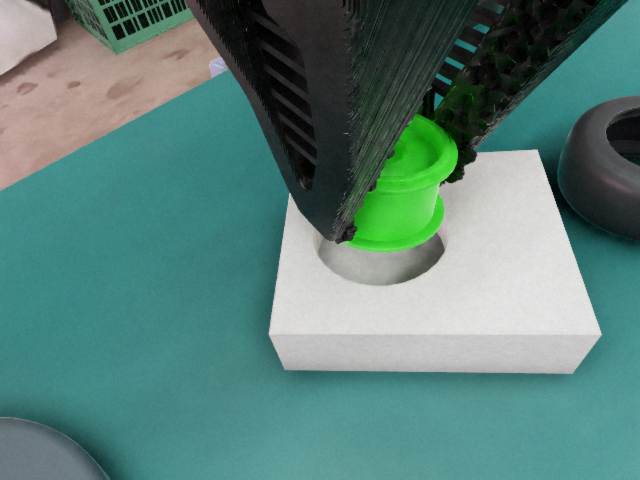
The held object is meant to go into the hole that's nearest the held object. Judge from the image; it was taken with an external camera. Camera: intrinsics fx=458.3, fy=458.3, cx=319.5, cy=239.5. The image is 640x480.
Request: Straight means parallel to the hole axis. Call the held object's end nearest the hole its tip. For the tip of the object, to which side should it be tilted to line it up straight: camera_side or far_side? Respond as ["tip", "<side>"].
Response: ["tip", "far_side"]

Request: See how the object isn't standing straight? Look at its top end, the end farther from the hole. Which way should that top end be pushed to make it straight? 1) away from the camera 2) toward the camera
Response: 2

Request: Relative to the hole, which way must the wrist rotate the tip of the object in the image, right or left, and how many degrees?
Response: Right, 6 degrees
